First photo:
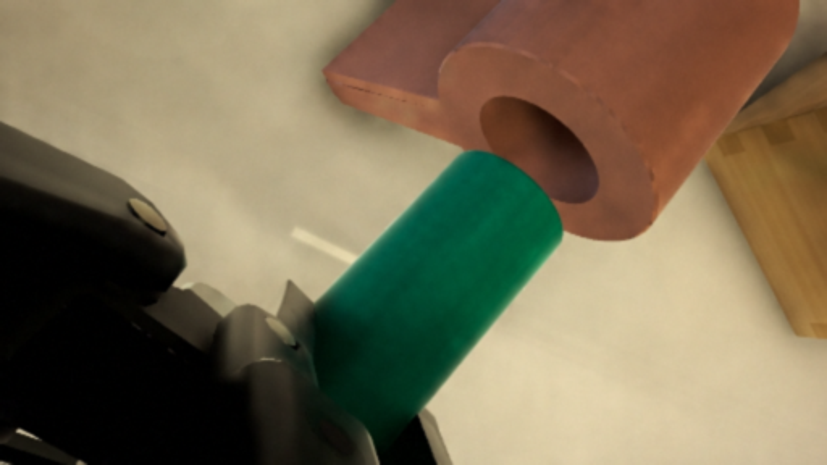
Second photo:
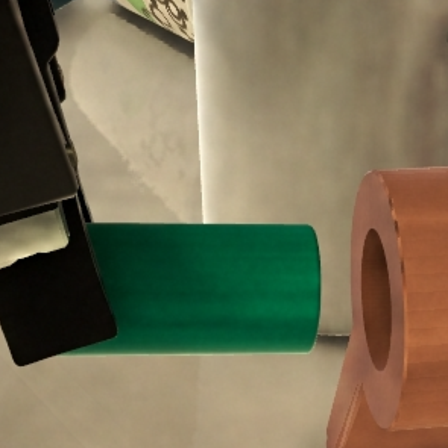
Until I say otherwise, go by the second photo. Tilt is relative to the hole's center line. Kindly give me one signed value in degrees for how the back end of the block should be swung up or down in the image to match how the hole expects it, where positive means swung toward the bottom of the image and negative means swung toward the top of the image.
+4°

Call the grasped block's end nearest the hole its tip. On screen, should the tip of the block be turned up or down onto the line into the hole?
up

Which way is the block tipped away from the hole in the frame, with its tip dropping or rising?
dropping

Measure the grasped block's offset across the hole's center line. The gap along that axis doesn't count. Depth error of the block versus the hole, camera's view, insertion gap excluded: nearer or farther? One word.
nearer

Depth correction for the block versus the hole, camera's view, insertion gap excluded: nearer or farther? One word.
farther

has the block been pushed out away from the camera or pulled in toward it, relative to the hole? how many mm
pulled in toward the camera, 2.9 mm

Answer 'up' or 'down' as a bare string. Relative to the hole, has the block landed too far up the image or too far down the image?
up

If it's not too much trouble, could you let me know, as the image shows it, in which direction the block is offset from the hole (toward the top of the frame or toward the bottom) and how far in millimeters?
Toward the top of the frame, 3.3 mm
